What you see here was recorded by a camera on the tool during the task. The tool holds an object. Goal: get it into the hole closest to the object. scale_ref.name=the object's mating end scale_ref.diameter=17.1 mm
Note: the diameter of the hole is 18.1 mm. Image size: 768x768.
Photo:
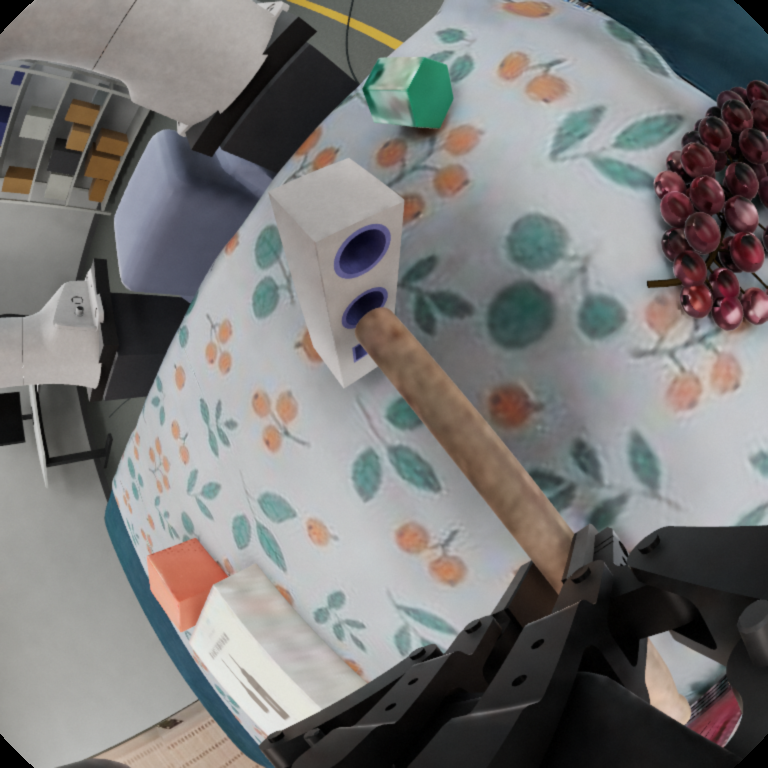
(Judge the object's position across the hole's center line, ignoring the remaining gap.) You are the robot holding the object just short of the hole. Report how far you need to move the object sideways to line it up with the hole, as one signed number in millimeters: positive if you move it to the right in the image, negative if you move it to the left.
+1.6 mm

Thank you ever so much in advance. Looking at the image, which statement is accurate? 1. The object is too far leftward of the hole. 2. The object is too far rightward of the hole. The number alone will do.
1

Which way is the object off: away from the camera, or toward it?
toward
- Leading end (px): (367, 318)
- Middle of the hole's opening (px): (365, 308)
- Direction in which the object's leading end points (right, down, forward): [-0.59, -0.75, 0.29]
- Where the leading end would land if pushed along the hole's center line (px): (360, 309)
